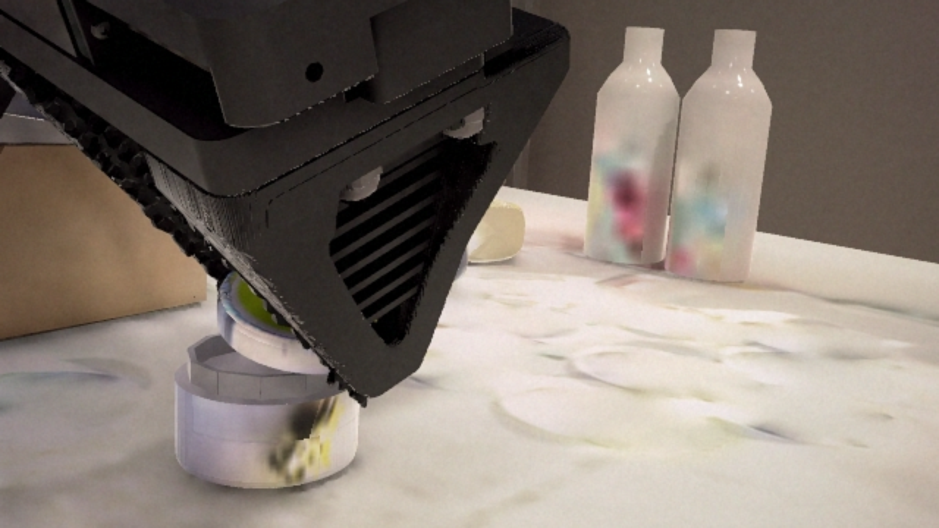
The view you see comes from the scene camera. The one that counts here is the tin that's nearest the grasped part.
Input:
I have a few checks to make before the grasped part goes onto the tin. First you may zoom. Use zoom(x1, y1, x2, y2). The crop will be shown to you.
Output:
zoom(30, 18, 540, 528)
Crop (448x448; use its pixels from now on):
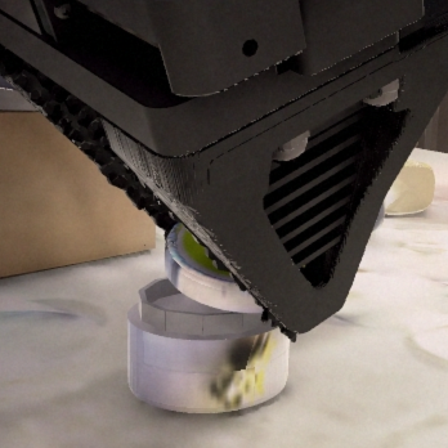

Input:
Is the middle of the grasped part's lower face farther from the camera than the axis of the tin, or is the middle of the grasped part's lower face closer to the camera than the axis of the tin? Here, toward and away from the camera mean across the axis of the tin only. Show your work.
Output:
Lower end at [253, 264], tin at [210, 291]
Gap along the axis ≈ 9.1 mm
Pushed straight on, it lands at [252, 299]
Its miss has a component of 7.9 px closer to the camera
Scale that way ≈ 1.26 px/mm
Offset = 7.9 / 1.26 = 6.3 mm
Final answer: closer

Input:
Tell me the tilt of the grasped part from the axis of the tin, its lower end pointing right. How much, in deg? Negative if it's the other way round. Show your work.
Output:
Lower end at [253, 264]
10 mm back along its center line: [255, 229]
If it were straight, that would be at [254, 224]
The difference has a component of 0.5 px right
At about 4.19 px/mm, that's 0.5 / 4.19 = 0.1 mm
Its top leans asin(0.1 / 10) = 1° that way, so its lower end points left
Final answer: -1

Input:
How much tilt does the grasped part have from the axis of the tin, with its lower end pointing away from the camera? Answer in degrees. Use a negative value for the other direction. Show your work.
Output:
If it were straight, the grasped part would be seen about 74° from end-on
It's seen about 56° from end-on
Its top leans 74 - 56 = 18° closer to the camera, so its lower end points farther from the camera
Final answer: 18

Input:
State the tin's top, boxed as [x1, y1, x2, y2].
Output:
[139, 272, 280, 314]
